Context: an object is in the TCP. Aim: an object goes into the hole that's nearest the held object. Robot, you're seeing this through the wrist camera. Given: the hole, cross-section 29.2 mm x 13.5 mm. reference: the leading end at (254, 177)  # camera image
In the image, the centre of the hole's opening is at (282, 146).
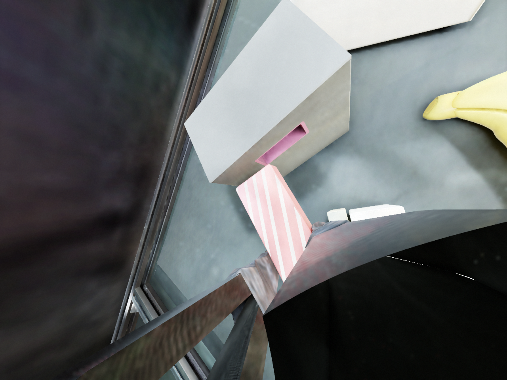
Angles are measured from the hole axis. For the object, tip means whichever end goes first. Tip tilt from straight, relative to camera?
4.9° toward the camera.
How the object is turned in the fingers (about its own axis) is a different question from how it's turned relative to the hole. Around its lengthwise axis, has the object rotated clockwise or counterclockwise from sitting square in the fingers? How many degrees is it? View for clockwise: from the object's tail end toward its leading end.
clockwise, 1.0°
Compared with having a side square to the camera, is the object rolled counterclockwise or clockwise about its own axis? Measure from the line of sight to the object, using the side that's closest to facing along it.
counterclockwise
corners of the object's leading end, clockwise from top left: (234, 188), (269, 162), (275, 165), (242, 188)
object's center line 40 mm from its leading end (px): (292, 243)
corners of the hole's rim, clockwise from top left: (257, 159), (300, 123), (306, 133), (267, 164)
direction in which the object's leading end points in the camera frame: [-0.47, -0.85, 0.23]
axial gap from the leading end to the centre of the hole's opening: 8.4 mm
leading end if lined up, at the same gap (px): (289, 157)
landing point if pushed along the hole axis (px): (248, 165)
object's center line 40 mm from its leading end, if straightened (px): (292, 244)
